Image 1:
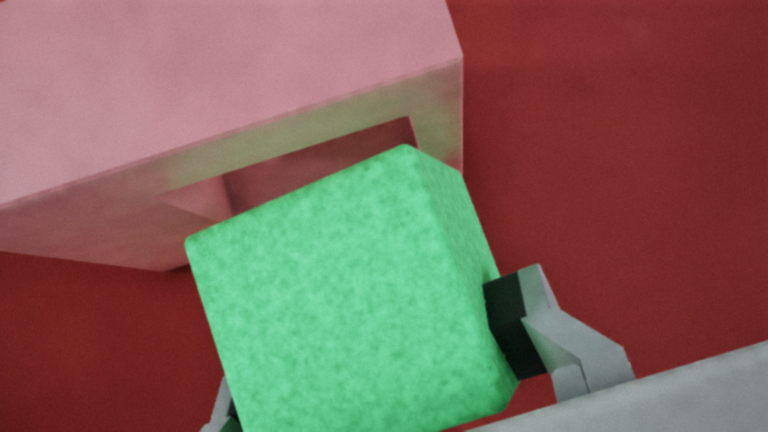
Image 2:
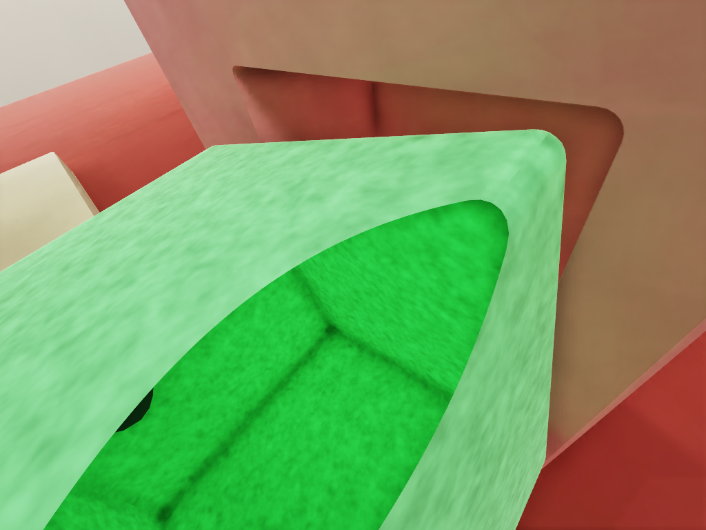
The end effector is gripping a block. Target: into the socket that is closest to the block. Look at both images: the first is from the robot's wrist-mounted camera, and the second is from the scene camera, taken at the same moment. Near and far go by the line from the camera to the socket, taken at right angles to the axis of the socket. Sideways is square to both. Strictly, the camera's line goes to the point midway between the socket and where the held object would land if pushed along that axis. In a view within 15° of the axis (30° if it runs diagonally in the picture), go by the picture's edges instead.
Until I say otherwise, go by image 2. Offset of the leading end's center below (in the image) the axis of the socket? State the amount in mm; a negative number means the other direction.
6

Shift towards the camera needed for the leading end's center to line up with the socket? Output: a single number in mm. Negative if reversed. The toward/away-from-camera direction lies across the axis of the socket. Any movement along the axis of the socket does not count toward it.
0

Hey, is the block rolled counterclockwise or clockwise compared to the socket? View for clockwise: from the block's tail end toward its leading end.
Counterclockwise

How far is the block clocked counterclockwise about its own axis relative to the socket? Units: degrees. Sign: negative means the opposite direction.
12

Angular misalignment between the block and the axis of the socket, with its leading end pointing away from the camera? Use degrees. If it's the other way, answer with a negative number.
1

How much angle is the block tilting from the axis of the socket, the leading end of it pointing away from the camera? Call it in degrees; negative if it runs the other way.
1
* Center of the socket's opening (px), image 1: [308, 181]
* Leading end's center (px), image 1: [335, 199]
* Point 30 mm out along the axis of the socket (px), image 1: [340, 297]
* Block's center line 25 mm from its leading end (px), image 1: [368, 293]
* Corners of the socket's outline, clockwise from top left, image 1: [149, 197], [410, 114], [425, 170], [236, 228]
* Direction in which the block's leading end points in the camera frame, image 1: [-0.34, -0.93, 0.14]
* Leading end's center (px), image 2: [375, 290]
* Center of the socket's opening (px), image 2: [374, 248]
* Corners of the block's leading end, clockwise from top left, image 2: [217, 141], [577, 116], [548, 452], [333, 326]
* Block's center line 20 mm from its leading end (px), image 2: [294, 380]
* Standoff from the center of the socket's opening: 6 mm
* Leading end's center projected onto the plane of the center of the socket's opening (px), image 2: [396, 270]
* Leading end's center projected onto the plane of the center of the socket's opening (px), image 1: [328, 178]
